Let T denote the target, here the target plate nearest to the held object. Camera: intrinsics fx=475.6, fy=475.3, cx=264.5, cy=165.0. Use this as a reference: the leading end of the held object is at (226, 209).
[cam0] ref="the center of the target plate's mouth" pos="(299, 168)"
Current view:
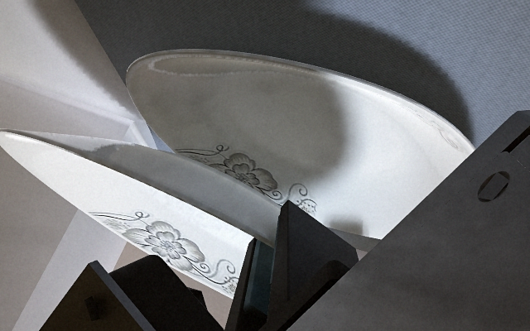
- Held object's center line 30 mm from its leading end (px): (199, 258)
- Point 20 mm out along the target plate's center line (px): (288, 197)
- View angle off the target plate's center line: 69°
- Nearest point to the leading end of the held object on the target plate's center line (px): (274, 234)
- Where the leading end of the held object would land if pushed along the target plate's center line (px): (254, 143)

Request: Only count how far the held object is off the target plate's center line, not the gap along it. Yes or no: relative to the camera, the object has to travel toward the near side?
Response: No

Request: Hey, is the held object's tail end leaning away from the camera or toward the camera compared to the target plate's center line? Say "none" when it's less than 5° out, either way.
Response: none

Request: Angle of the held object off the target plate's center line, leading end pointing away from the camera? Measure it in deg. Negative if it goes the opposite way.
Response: 1

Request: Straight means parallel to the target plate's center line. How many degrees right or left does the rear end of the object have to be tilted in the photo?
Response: 6° right.

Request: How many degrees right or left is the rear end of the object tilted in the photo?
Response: 6° left.
